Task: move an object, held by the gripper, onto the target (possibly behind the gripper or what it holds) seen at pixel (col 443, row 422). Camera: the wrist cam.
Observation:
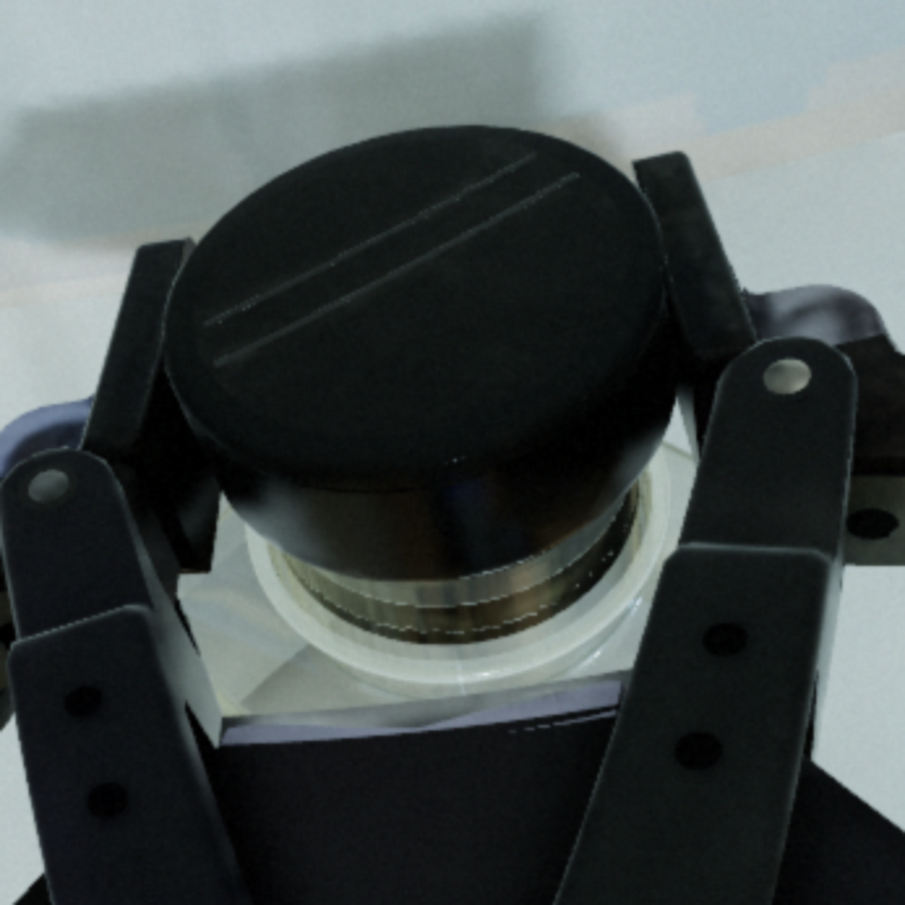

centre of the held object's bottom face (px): (439, 390)
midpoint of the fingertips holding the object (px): (421, 243)
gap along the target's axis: 9 mm
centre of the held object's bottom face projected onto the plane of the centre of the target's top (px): (446, 438)
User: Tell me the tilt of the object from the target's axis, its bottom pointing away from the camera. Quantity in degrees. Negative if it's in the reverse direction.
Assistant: -3.2
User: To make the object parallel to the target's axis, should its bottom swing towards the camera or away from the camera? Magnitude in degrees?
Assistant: away, 3.2°
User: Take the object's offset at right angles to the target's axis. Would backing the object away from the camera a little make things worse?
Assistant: No
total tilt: 5.2°
